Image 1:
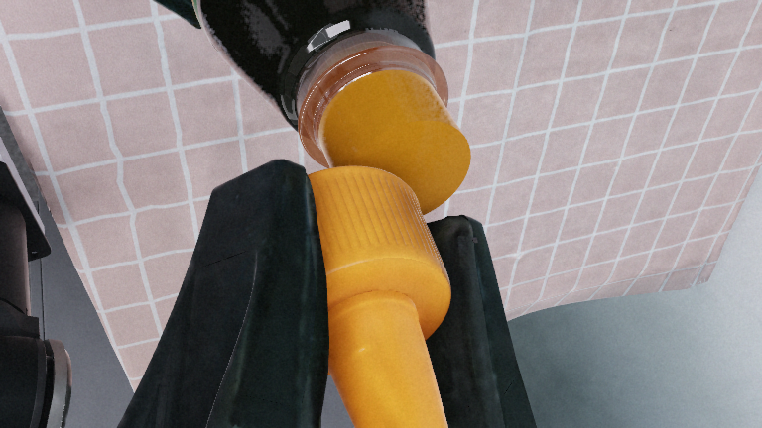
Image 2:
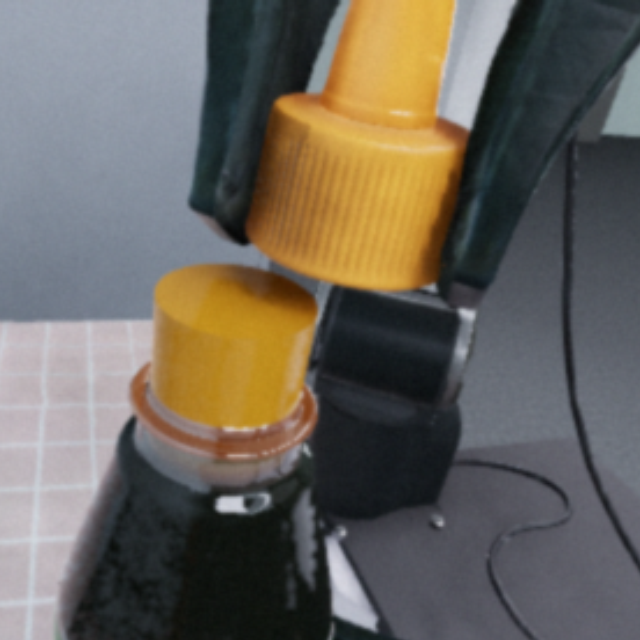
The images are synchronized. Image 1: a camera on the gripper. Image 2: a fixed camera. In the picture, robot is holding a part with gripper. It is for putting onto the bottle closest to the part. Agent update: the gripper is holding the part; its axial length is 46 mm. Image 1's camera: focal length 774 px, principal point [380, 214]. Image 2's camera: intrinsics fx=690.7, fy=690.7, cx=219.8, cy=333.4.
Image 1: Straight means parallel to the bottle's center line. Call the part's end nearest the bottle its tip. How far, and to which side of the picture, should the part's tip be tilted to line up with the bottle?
2° to the left
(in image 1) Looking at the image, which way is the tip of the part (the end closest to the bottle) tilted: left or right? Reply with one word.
right
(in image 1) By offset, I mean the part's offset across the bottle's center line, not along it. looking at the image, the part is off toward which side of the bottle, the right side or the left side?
the left side
